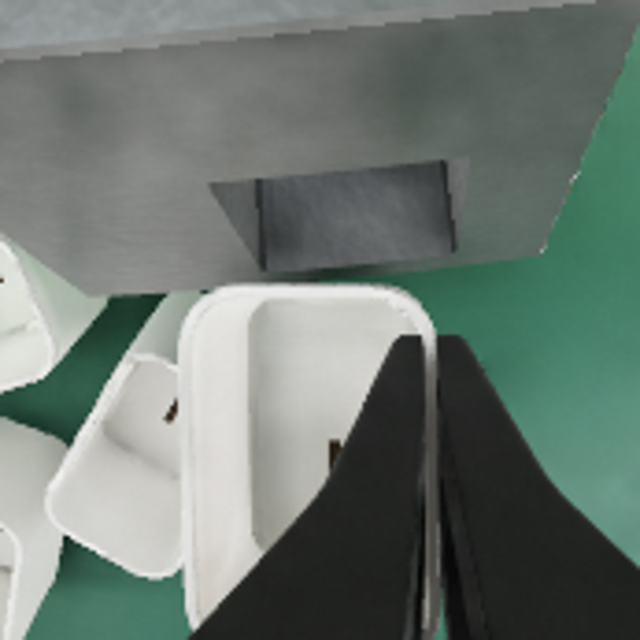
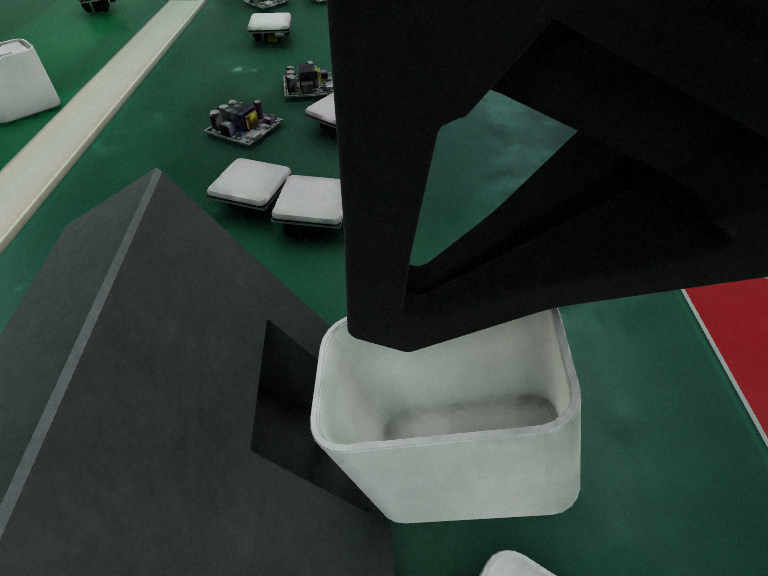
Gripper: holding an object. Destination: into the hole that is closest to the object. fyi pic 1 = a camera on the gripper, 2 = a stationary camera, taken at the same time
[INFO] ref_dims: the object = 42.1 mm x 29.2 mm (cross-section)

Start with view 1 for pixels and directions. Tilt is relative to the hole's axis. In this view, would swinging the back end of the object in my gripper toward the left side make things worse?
Yes

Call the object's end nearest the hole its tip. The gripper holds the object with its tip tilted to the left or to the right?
The tip is tilted to the right.

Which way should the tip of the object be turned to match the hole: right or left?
Left

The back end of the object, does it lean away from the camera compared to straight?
Yes

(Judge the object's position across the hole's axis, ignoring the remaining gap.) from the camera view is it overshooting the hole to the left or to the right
to the left

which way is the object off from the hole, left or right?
left

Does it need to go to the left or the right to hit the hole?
right
